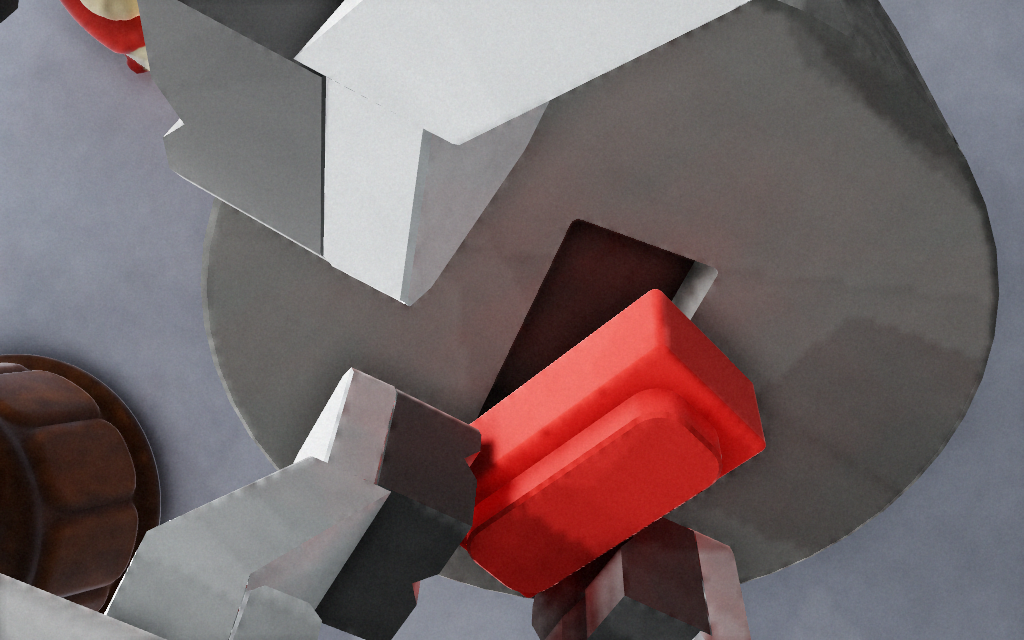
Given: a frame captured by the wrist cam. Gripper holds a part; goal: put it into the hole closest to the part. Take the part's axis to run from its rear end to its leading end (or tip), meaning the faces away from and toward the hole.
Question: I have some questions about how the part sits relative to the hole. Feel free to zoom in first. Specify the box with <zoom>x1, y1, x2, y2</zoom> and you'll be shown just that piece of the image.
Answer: <zoom>360, 100, 900, 640</zoom>
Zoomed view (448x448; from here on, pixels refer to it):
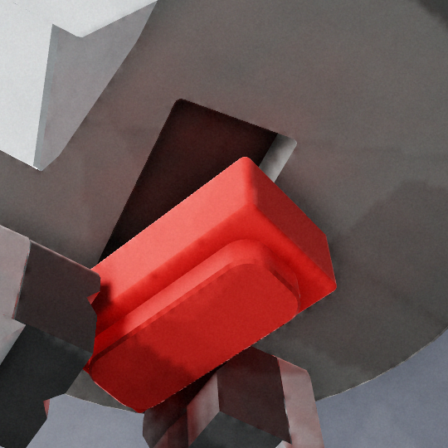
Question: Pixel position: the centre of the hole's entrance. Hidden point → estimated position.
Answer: (189, 211)
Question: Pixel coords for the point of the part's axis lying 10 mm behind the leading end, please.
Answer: (190, 317)
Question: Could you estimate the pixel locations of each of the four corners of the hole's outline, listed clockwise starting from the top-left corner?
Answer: (177, 97), (299, 140), (199, 307), (92, 272)
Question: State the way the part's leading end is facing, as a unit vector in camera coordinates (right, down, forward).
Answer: [0.05, -0.53, 0.84]
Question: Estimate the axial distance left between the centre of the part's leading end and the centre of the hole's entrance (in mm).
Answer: 10 mm
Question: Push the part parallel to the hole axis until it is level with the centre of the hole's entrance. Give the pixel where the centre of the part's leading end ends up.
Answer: (191, 214)
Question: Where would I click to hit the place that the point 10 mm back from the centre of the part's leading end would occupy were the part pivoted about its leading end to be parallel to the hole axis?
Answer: (188, 321)
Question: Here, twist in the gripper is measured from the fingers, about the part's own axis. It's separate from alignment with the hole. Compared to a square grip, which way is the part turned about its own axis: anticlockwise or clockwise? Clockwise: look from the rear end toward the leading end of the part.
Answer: Clockwise
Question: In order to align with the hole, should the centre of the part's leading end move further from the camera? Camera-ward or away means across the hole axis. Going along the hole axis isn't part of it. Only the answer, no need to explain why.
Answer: No
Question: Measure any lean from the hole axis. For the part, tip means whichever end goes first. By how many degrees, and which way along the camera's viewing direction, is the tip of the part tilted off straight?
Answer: 5° away from the camera
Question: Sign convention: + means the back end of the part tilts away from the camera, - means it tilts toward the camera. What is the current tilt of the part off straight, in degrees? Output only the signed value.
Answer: -5
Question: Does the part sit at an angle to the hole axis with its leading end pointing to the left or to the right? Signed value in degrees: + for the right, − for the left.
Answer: -1
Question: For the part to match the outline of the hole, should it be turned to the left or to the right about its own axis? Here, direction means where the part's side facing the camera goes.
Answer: Left
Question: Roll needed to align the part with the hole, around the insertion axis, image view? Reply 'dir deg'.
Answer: ccw 26
